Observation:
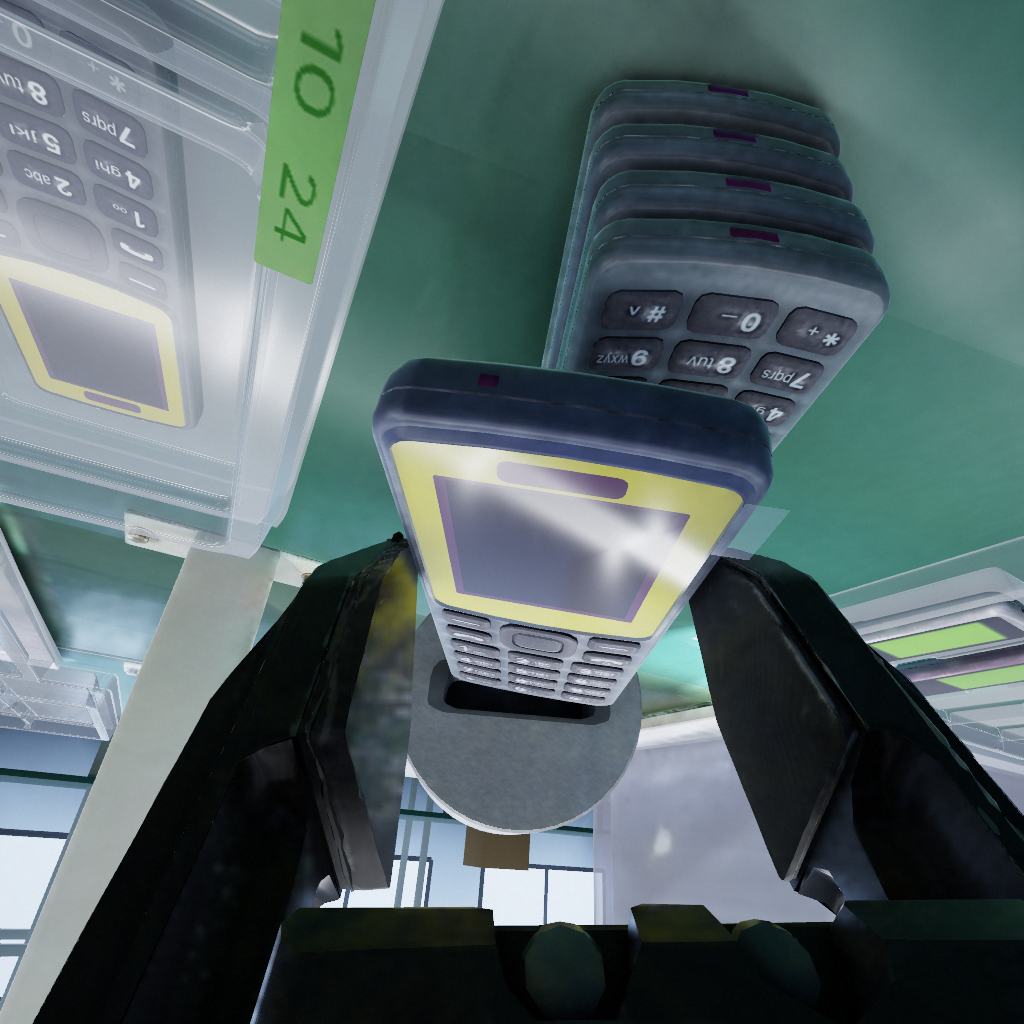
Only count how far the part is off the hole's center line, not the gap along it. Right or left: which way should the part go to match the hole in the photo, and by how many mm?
Left, 1.9 mm
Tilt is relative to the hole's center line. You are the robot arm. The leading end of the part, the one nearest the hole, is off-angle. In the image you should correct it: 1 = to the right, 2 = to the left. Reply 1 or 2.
2
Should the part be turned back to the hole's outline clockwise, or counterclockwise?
counterclockwise
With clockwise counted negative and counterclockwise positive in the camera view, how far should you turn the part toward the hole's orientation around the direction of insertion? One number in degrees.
+7°
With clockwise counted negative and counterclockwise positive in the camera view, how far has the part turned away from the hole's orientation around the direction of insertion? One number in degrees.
-7°
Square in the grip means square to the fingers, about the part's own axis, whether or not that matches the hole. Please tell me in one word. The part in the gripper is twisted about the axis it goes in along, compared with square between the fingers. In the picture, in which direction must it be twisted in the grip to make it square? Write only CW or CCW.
CCW
